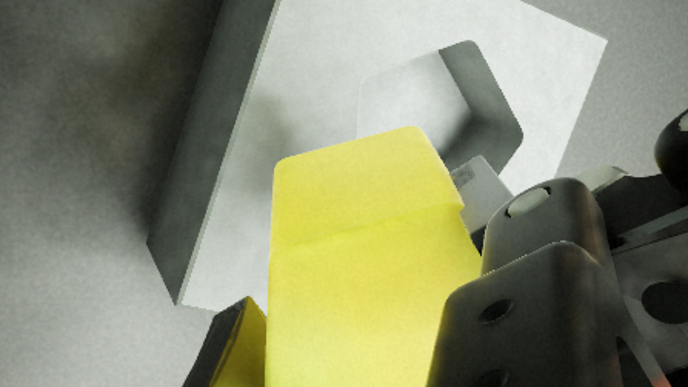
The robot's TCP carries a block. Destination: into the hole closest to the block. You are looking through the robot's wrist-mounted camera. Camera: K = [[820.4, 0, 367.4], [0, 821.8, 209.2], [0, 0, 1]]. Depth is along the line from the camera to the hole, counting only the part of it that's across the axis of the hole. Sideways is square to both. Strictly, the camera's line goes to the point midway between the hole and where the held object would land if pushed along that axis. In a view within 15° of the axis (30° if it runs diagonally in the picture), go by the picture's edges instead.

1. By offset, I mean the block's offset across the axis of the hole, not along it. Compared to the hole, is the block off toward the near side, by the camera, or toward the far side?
Toward the near side, 19 mm.

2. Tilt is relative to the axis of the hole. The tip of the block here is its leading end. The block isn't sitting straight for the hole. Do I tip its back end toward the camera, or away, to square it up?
Away

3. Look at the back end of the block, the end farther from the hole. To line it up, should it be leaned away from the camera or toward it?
Away

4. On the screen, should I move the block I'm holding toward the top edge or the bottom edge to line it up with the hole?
top

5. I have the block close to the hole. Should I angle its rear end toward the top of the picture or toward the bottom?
Top

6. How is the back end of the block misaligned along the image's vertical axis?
Tilted down
